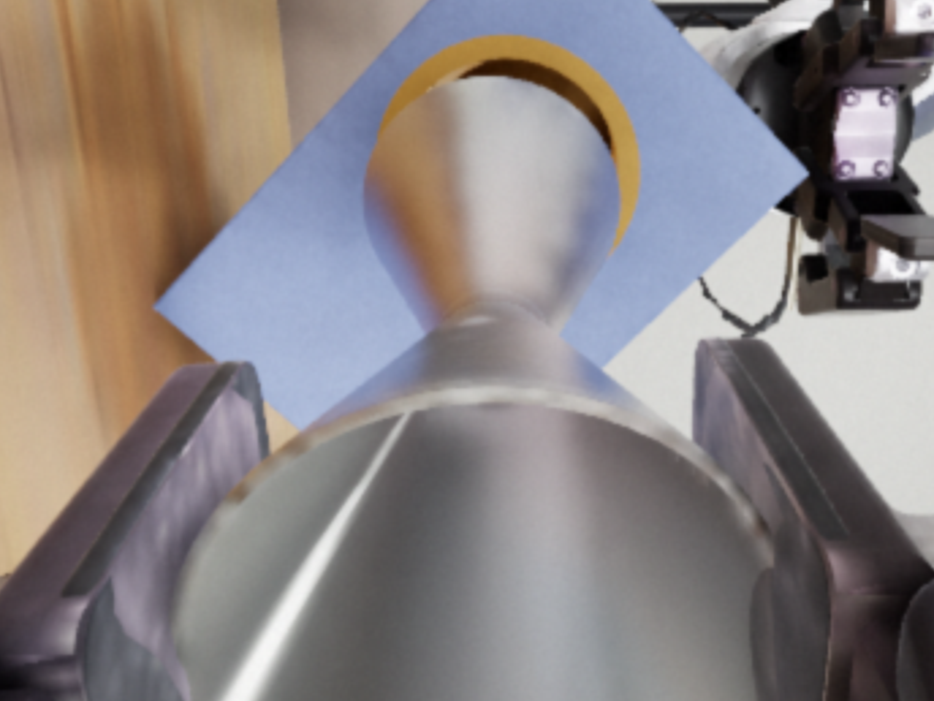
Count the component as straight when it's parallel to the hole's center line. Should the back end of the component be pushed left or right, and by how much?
Left, 5°
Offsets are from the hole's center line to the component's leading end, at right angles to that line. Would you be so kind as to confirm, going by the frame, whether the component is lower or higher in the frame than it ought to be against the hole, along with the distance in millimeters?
Lower, 2.0 mm
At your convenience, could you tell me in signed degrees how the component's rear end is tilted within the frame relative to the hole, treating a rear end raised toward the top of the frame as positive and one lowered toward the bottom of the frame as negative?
-6°
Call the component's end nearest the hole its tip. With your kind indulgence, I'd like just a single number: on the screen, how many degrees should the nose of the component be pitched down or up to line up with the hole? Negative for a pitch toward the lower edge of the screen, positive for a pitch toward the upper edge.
-6°
